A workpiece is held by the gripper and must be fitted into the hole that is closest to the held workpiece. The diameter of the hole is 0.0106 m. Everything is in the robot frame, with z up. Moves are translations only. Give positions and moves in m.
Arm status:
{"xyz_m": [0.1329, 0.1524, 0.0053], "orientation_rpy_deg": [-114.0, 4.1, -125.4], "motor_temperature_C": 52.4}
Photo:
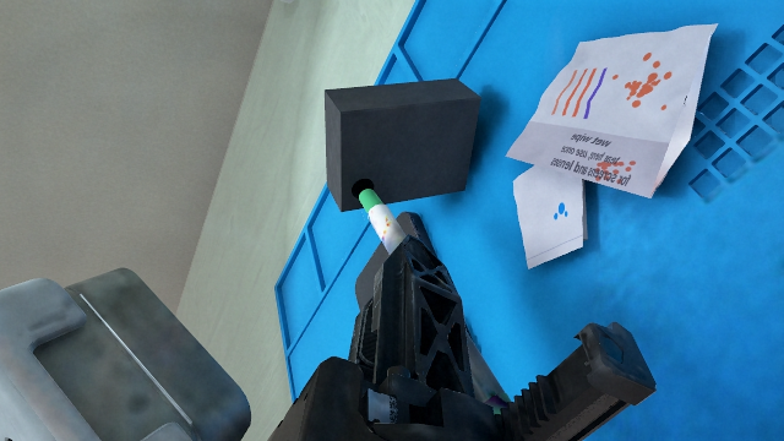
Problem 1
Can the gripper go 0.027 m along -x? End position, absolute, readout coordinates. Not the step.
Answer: [0.1059, 0.1524, 0.0053]
